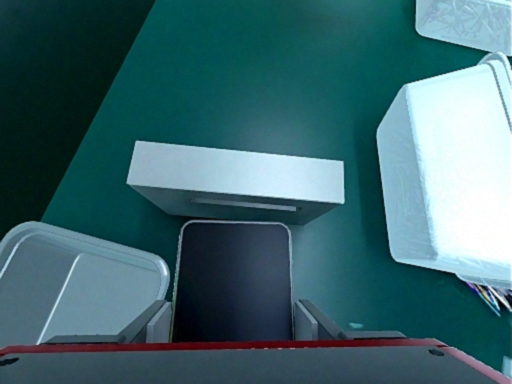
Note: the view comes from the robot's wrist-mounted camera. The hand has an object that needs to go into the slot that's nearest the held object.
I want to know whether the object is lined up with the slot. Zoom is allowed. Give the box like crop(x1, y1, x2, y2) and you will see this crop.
crop(120, 164, 340, 384)
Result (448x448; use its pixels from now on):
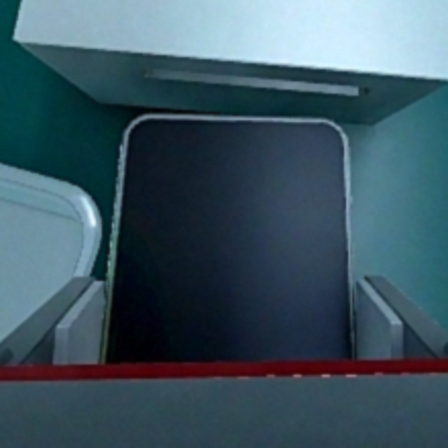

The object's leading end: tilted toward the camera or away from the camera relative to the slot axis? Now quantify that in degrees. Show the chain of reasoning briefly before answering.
If it were straight, the object would be seen about 81° from end-on
It's seen about 77° from end-on
Its back end leans 81 - 77 = 4° toward the camera, so its leading end points away from the camera
Final answer: Away, 4°

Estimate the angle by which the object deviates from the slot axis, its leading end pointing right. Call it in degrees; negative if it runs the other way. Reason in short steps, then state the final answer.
Leading end at (237,116)
50 mm back along its center line: (233,269)
If it were straight, that would be at (223,267)
The difference has a component of 9.5 px right
At about 3.08 px/mm, that's 9.5 / 3.08 = 3.1 mm
Its back end leans asin(3.1 / 50) = 4° that way, so its leading end points left
Final answer: -4

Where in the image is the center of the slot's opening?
(256,82)

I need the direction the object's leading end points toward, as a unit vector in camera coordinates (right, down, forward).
[0.00, -0.94, 0.34]

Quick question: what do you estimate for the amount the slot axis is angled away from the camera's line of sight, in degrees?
77°

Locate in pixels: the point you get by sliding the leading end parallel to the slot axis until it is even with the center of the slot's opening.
(240,84)
